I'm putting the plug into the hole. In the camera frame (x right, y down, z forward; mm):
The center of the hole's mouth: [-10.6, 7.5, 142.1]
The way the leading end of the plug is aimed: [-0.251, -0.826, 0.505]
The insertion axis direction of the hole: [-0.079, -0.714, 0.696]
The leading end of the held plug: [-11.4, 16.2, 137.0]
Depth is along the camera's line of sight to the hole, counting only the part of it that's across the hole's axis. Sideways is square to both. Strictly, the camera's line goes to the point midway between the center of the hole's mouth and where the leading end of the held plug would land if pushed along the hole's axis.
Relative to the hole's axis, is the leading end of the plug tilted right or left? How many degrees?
11° left
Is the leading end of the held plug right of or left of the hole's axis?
left
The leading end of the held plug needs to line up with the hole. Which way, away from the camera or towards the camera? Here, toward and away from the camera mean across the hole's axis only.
towards
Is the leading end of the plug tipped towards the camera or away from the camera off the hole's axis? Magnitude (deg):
12° towards
